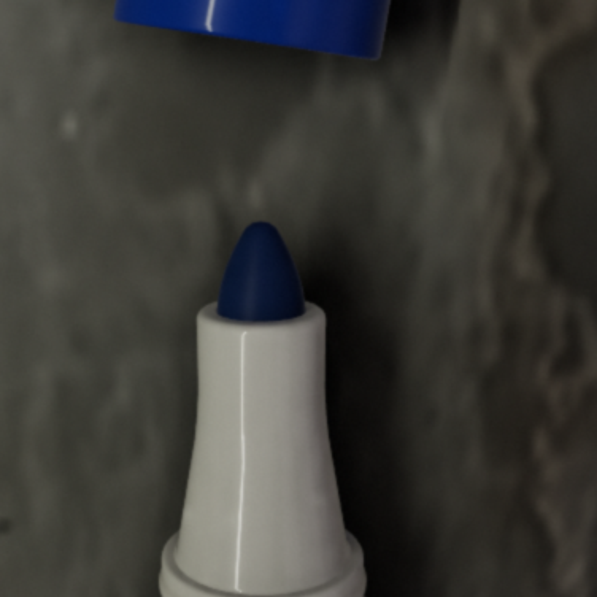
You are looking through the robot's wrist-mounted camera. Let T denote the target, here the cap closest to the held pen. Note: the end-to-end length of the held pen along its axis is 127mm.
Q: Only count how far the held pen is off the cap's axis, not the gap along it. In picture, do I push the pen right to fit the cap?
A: No

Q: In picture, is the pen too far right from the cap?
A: Yes

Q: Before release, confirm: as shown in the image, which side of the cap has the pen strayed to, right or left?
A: Right

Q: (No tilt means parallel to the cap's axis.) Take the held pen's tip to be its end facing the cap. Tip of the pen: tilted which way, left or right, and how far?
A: 9° to the left

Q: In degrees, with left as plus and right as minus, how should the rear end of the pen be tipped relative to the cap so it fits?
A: +9°
